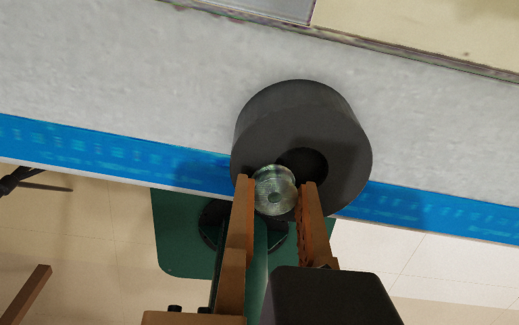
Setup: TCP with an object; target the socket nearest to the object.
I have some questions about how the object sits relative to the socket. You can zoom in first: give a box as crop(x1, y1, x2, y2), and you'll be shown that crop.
crop(170, 70, 370, 270)
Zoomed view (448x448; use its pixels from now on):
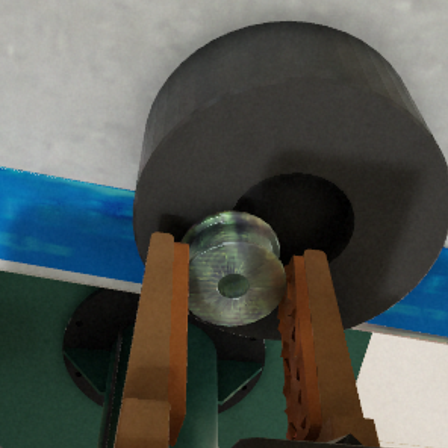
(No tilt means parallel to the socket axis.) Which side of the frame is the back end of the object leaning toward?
Right
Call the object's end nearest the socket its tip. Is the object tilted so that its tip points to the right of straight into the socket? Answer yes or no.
no
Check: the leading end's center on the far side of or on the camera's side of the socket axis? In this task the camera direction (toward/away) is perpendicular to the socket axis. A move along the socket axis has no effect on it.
far side
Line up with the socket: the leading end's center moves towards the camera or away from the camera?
towards
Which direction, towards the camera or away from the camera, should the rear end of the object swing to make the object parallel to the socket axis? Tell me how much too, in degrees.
away, 1 deg
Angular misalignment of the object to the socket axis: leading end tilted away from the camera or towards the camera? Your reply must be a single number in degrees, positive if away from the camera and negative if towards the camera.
1
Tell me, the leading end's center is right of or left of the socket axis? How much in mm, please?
left, 13.0 mm
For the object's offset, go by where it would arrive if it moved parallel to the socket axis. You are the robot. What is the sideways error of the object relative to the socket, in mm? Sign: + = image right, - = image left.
-13.0 mm
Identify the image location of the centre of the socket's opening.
(291, 226)
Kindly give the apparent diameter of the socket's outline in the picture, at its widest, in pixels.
127 px
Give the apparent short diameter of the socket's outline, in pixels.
102 px
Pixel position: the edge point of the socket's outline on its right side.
(355, 220)
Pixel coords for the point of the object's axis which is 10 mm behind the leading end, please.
(233, 283)
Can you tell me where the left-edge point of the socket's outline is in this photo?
(229, 233)
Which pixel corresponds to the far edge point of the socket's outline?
(295, 275)
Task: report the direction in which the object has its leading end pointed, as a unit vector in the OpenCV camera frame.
[-0.04, -0.54, 0.84]
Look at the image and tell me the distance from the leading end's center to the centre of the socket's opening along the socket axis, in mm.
1.5 mm
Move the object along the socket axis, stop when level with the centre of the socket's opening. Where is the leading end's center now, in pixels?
(229, 248)
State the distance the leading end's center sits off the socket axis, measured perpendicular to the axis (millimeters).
13.6 mm
